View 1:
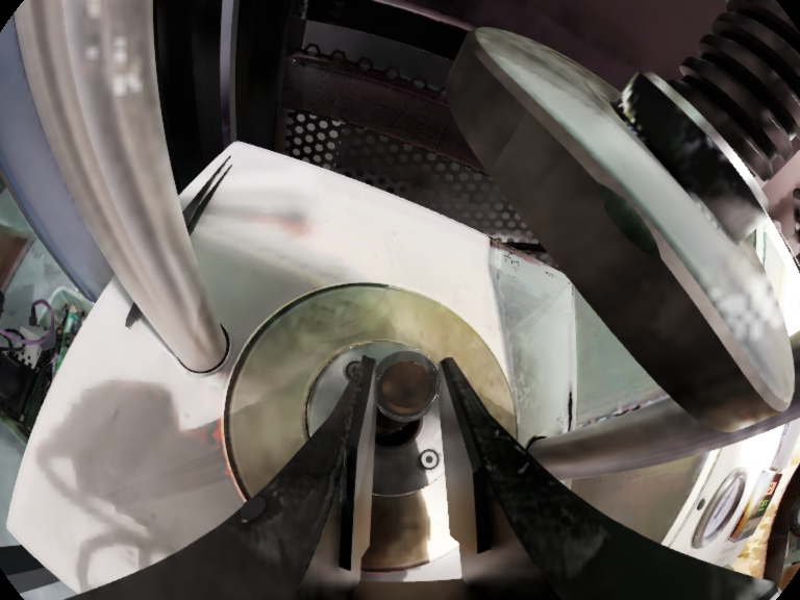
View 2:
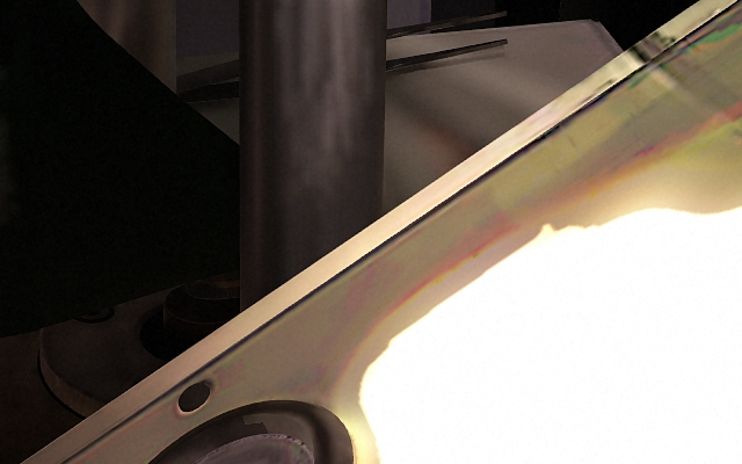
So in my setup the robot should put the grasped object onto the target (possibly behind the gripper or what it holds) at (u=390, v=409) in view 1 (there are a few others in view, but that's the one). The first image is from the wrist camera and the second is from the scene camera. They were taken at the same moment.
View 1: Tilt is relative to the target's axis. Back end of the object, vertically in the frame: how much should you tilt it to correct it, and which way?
4.0°, up
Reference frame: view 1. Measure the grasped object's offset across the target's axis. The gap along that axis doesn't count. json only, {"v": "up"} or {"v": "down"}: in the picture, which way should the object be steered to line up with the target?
{"v": "down"}
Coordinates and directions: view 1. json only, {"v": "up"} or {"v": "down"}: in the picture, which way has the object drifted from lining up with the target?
{"v": "up"}
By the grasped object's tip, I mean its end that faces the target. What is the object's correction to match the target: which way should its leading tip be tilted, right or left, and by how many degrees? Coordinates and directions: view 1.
Left, 16.3 degrees
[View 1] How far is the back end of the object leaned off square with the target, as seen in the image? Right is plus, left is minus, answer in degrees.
-16.3°
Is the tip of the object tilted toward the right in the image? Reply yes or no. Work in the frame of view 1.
yes
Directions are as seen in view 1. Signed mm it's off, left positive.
-4.3 mm
